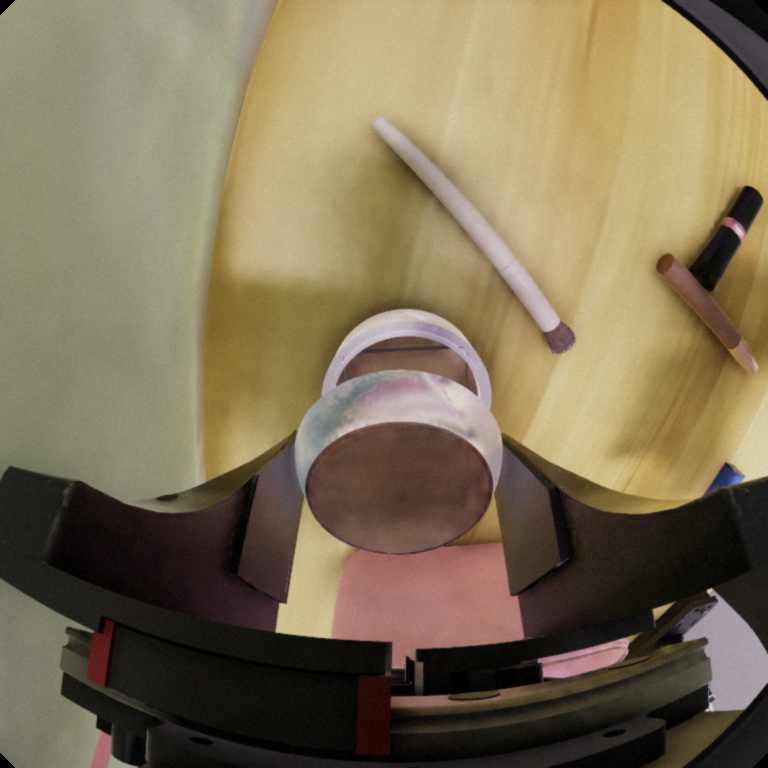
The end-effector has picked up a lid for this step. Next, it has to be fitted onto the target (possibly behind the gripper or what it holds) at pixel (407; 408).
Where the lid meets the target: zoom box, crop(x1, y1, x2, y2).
crop(270, 290, 570, 590)
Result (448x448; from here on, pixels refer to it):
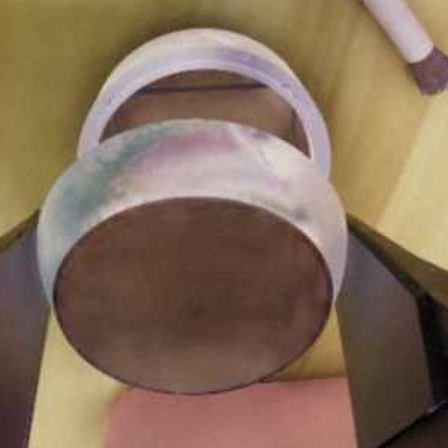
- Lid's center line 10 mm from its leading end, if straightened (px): [192, 288]

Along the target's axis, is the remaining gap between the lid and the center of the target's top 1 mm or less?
No
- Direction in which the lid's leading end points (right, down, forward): [0.02, -0.47, 0.88]
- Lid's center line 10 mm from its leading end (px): [192, 290]

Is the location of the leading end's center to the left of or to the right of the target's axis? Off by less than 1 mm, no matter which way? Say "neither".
Left

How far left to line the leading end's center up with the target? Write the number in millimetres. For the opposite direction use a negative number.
-4.1
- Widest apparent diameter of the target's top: 234 px
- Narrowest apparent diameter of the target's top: 207 px
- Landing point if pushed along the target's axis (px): [191, 192]
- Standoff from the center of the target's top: 34.1 mm

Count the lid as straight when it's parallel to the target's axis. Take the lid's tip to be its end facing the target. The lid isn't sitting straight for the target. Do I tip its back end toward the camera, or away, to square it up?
Toward
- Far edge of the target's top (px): [207, 271]
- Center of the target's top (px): [205, 176]

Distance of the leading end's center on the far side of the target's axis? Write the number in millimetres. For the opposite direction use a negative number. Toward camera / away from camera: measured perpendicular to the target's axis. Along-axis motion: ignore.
4.9

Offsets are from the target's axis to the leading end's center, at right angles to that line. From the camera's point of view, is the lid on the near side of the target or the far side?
The far side.
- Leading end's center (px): [192, 262]
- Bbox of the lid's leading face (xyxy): [36, 119, 347, 361]
